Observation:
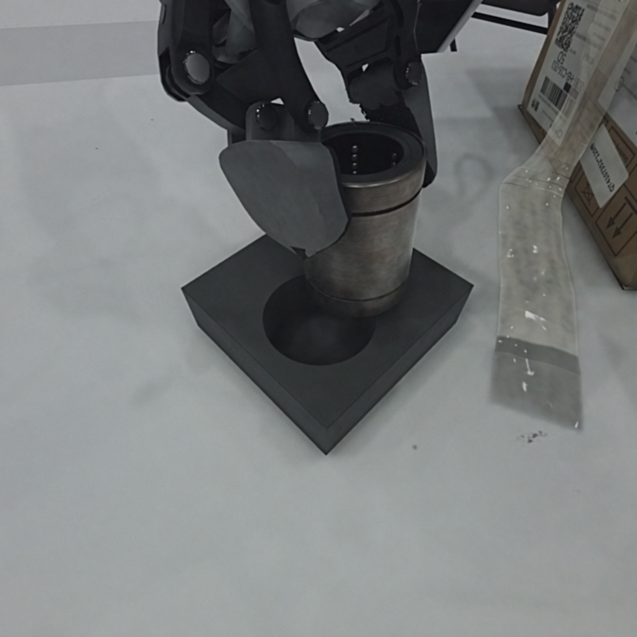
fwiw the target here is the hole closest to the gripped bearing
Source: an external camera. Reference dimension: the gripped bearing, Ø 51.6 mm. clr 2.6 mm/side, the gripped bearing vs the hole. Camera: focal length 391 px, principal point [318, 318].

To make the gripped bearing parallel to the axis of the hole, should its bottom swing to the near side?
no
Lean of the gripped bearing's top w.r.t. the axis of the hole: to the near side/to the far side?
far side
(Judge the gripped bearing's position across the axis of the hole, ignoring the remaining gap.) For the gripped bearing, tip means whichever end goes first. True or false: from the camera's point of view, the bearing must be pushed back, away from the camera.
False
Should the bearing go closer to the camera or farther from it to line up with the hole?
Closer
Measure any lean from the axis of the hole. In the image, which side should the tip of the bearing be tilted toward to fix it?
Left
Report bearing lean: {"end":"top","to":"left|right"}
{"end":"top","to":"left"}
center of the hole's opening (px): [319, 315]
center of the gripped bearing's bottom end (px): [356, 280]
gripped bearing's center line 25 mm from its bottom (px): [357, 242]
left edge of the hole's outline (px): [263, 312]
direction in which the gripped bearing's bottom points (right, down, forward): [0.06, 0.65, 0.76]
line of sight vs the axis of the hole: 36°
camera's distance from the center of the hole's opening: 19.5 cm
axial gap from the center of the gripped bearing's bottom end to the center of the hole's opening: 3.5 mm
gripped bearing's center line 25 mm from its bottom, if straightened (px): [359, 245]
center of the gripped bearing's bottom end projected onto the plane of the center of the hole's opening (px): [355, 284]
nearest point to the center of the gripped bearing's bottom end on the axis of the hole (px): [319, 311]
